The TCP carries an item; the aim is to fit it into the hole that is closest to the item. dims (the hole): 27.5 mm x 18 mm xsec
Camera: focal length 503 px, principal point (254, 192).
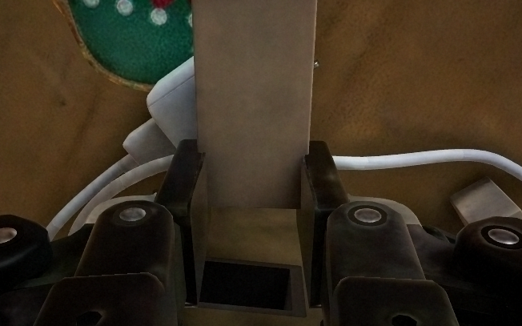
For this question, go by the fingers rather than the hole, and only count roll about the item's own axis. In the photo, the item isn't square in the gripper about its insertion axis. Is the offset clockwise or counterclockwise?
Clockwise
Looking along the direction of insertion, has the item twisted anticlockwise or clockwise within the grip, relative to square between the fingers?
clockwise
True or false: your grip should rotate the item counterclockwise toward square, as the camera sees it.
True
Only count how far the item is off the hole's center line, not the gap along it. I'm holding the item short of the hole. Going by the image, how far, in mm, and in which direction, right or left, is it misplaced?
1.7 mm, right
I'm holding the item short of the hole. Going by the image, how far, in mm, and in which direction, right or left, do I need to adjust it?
1.7 mm, left
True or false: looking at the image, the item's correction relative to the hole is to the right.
False
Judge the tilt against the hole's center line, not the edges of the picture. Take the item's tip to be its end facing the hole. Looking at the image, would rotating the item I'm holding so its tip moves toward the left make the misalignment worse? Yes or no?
No
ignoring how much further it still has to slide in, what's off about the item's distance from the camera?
it's too far
